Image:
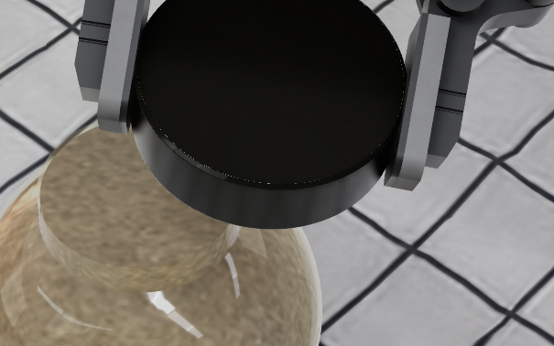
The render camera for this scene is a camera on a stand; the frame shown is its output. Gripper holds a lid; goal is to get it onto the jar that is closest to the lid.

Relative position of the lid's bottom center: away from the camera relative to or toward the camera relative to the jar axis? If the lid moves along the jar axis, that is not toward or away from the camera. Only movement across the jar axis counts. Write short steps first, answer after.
Bottom at (263, 116), jar at (139, 187)
Gap along the axis ≈ 33.9 mm
Pushed straight on, it lands at (262, 209)
Its miss has a component of 25.7 px toward the camera
Scale that way ≈ 2.98 px/mm
Offset = 25.7 / 2.98 = 8.6 mm
Answer: toward
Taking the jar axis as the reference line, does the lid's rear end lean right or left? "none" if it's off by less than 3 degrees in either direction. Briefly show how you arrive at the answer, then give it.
Bottom at (263, 116)
10 mm back along its center line: (268, 91)
If it were straight, that would be at (264, 86)
The difference has a component of 3.6 px right
At about 4.31 px/mm, that's 3.6 / 4.31 = 0.8 mm
Its rear end leans asin(0.8 / 10) = 5° that way, so its bottom points left
Answer: right
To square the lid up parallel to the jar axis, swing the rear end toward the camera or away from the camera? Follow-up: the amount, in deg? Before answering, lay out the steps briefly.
If it were straight, the lid would be seen about 44° from end-on
It's seen about 36° from end-on
Its rear end leans 44 - 36 = 8° toward the camera, so its bottom points away from the camera
Answer: away, 8 degrees
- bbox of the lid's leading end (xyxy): [130, 12, 395, 229]
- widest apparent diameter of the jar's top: 205 px
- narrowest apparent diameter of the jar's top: 152 px
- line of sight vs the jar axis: 42 degrees
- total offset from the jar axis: 31.9 mm
